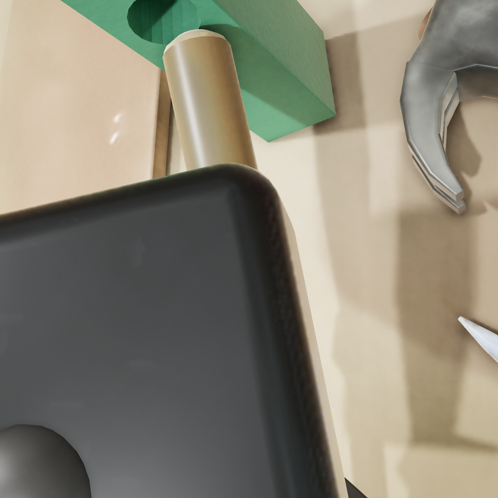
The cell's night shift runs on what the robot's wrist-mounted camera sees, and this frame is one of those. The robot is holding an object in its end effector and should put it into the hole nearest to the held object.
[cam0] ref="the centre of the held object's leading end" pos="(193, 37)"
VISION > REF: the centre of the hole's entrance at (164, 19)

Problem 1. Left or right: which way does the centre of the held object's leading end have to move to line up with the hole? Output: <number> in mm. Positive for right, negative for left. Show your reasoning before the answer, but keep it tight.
Leading end at (193, 37), hole at (164, 19)
Gap along the axis ≈ 3.0 mm
Pushed straight in, it lands at (192, 30)
Its miss has a component of 27.9 px right
Scale that way ≈ 3.07 px/mm
Offset = 27.9 / 3.07 = 9.1 mm
Final answer: -9.1
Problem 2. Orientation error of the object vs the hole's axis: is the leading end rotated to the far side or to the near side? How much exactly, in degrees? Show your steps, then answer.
If it were straight, the object would be seen about 51° from end-on
It's seen about 64° from end-on
Its tail end leans 64 - 51 = 13° to the far side, so its leading end points to the near side
Final answer: Near side, 13°
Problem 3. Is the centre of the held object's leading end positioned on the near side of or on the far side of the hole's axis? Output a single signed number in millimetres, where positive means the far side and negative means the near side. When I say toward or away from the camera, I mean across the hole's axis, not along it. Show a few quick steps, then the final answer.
Leading end at (193, 37), hole at (164, 19)
Gap along the axis ≈ 3.0 mm
Pushed straight in, it lands at (192, 30)
Its miss has a component of 10.8 px to the far side
Scale that way ≈ 2.15 px/mm
Offset = 10.8 / 2.15 = 5.0 mm
Final answer: 5.0
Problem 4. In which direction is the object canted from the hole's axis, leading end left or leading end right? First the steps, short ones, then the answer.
Leading end at (193, 37)
30 mm back along its center line: (212, 124)
If it were straight, that would be at (198, 117)
The difference has a component of 13.9 px right
At about 3.12 px/mm, that's 13.9 / 3.12 = 4.5 mm
Its tail end leans asin(4.5 / 30) = 9° that way, so its leading end points left
Final answer: Left
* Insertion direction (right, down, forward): [-0.09, -0.95, 0.30]
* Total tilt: 15°
